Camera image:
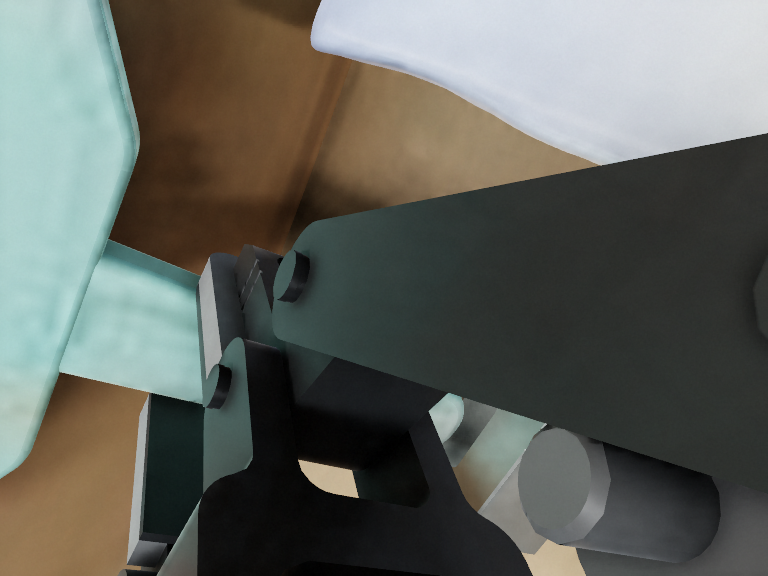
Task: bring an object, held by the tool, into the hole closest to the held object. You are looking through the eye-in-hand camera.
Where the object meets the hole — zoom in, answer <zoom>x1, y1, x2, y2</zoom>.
<zoom>390, 340, 550, 500</zoom>
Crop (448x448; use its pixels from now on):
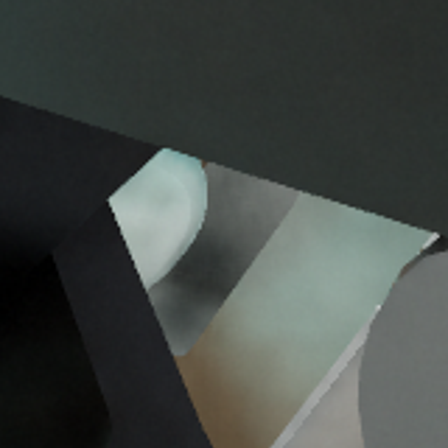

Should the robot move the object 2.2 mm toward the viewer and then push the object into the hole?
No. Swing the object's rear end 2 degrees away from the viewer, pivoting on its leading end. Twist it 4 degrees clockwise, as seen from its rear end. Then make that move, and slide it straight in.
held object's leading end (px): (174, 219)
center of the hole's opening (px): (217, 228)
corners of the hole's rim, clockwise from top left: (257, 89), (310, 181), (176, 369), (135, 269)
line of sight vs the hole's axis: 55 degrees
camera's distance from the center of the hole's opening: 14.3 cm
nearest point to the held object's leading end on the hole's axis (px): (189, 221)
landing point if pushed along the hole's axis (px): (201, 227)
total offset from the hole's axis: 2.2 mm
